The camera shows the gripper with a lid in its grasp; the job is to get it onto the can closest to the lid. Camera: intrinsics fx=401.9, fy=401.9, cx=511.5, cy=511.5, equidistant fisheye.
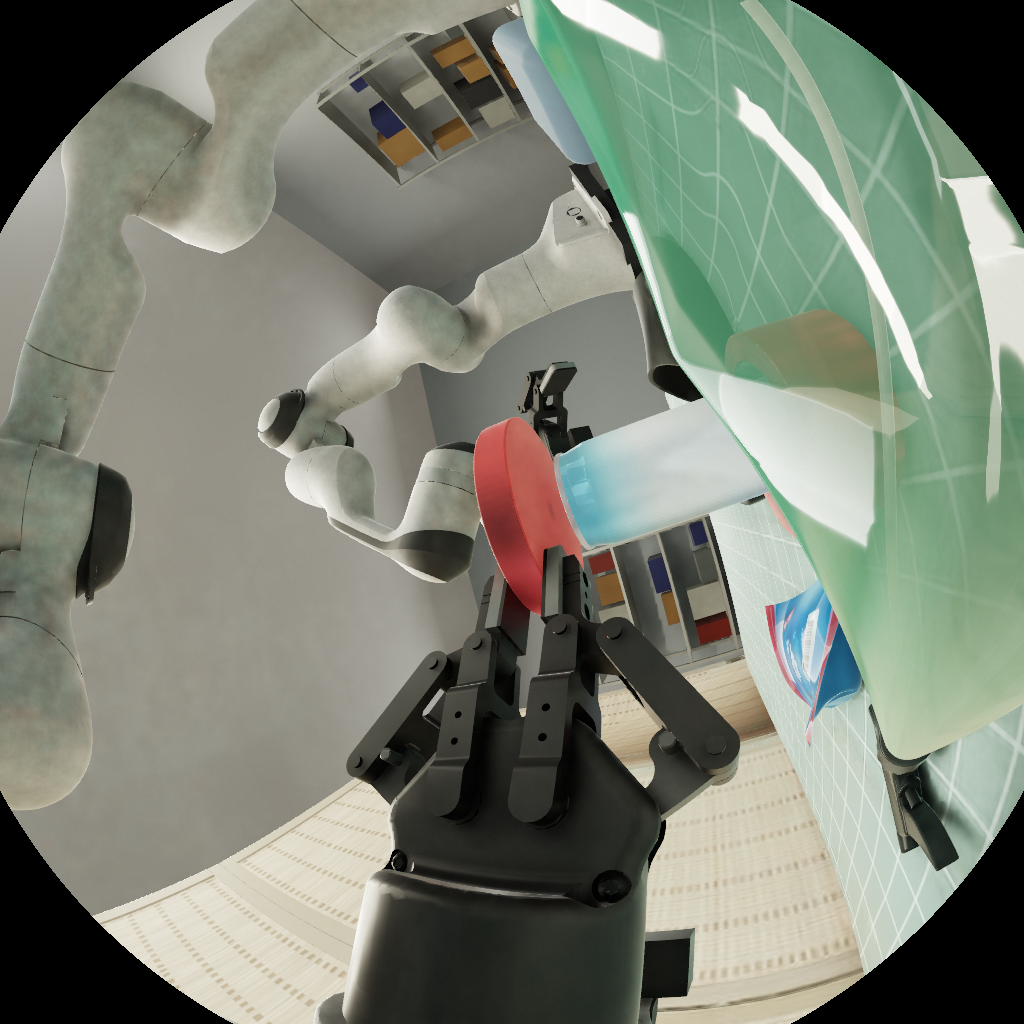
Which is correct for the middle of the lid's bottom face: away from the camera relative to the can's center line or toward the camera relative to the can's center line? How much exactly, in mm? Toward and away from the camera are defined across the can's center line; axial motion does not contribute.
Hard to tell from this view: probably between 11.0 mm toward and 0.0 mm. I'd look again from closer, or from another side.
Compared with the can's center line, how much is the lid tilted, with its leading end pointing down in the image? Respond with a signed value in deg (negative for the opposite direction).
1
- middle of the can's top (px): (573,501)
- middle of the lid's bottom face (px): (551,510)
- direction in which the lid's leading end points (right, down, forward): [0.89, -0.30, -0.34]
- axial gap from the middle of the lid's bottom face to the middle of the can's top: 10.9 mm
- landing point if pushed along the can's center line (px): (572,503)
